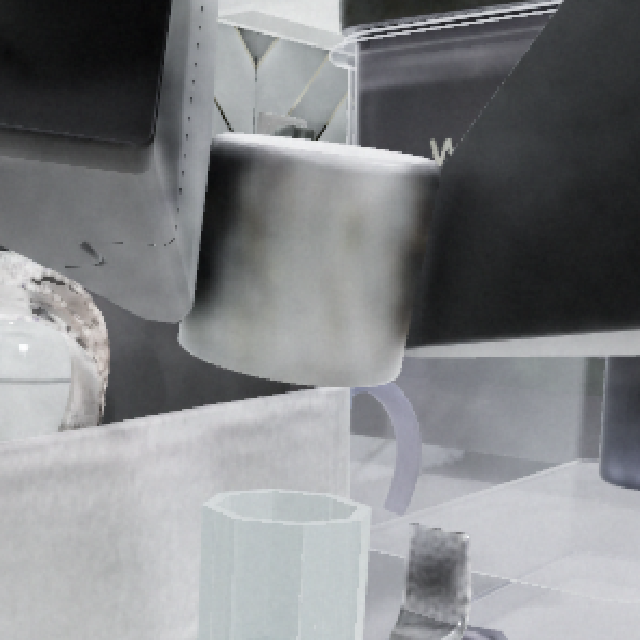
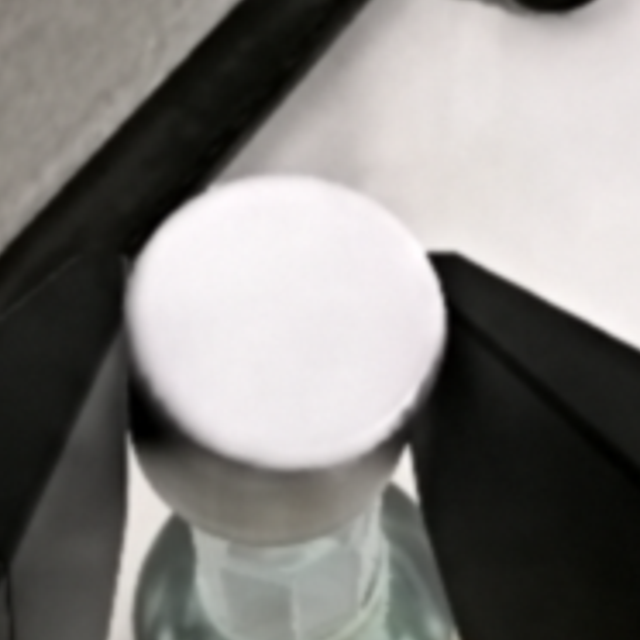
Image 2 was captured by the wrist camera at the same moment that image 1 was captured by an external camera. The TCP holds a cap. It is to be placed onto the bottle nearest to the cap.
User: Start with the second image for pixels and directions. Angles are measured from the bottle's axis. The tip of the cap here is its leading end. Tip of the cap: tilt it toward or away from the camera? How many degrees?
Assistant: Toward, 10°
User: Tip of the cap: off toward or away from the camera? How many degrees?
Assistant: Away, 10°
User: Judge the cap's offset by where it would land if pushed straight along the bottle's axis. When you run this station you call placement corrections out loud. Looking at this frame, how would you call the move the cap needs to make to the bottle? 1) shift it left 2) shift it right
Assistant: 2
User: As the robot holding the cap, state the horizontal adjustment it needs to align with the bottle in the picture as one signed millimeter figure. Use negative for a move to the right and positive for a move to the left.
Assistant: -0.8 mm
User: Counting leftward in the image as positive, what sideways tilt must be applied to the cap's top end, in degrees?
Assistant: 5°
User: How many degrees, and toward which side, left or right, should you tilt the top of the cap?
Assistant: 5 degrees, left
